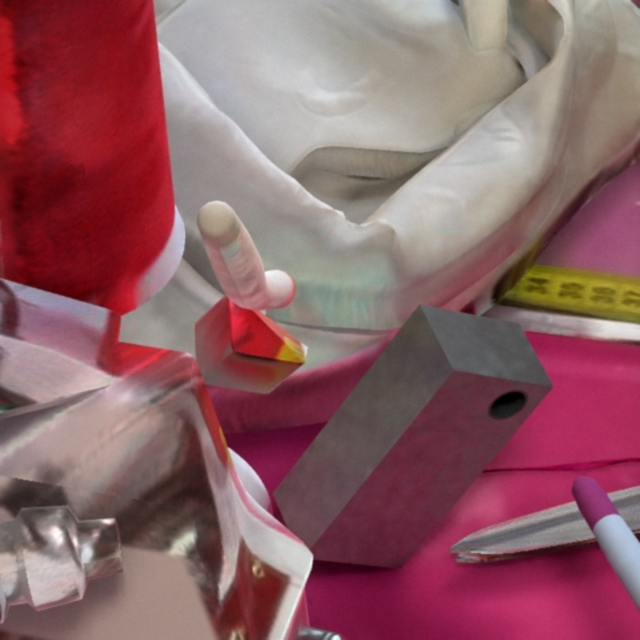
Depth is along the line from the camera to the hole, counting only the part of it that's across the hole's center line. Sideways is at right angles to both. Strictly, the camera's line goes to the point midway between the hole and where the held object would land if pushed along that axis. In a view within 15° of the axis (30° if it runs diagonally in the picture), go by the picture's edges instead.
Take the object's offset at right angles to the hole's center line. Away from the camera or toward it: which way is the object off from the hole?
away
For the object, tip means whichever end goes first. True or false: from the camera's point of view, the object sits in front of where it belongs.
False
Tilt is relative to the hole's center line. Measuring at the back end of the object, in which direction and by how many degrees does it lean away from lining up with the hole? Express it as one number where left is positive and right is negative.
-3°
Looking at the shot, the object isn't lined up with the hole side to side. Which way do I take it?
Left
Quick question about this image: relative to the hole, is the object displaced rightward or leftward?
It's displaced rightward.
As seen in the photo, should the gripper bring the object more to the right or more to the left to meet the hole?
It should bring it more to the left.
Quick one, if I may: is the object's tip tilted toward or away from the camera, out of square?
Away
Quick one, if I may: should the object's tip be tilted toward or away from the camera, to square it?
Toward
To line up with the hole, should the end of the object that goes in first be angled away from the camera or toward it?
toward
